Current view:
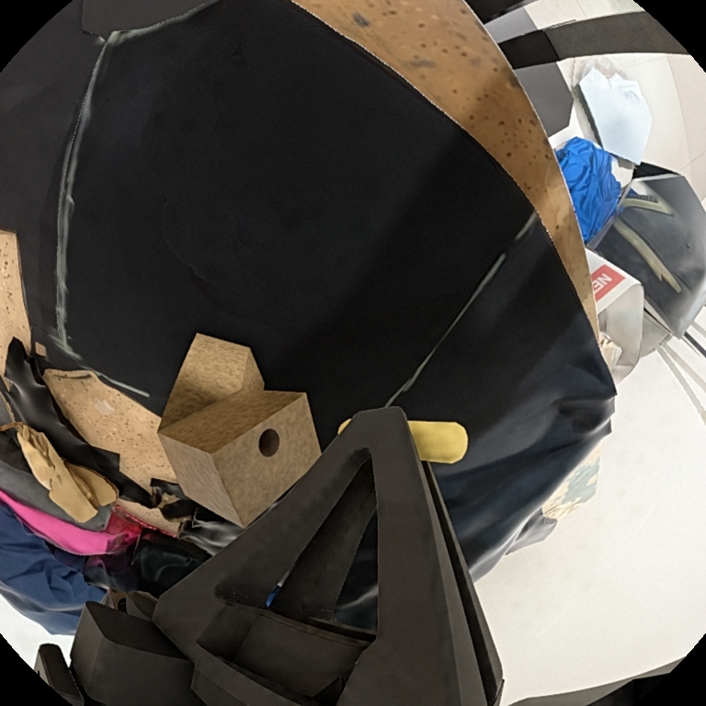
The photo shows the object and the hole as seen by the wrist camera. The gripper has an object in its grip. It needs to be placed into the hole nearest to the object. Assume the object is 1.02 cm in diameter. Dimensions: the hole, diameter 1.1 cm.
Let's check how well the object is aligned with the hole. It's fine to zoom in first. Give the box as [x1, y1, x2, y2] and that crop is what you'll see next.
[240, 260, 550, 570]
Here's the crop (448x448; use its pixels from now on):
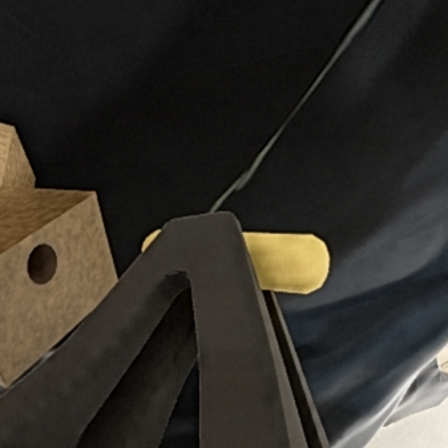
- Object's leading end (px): (150, 250)
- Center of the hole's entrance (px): (42, 264)
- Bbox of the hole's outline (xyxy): [27, 243, 57, 284]
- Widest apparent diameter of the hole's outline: 41 px
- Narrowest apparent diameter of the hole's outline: 30 px
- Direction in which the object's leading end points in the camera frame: [-0.79, 0.07, 0.61]
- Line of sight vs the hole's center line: 45°
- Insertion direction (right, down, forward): [-0.86, 0.04, 0.51]
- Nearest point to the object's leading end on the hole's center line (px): (146, 284)
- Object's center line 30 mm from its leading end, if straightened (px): (284, 262)
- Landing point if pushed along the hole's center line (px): (45, 236)
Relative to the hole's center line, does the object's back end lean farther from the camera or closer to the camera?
Closer
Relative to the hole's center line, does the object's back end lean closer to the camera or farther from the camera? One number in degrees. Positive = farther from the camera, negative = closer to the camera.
-7
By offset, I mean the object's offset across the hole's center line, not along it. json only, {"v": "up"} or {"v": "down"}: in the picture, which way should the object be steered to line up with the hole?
{"v": "down"}
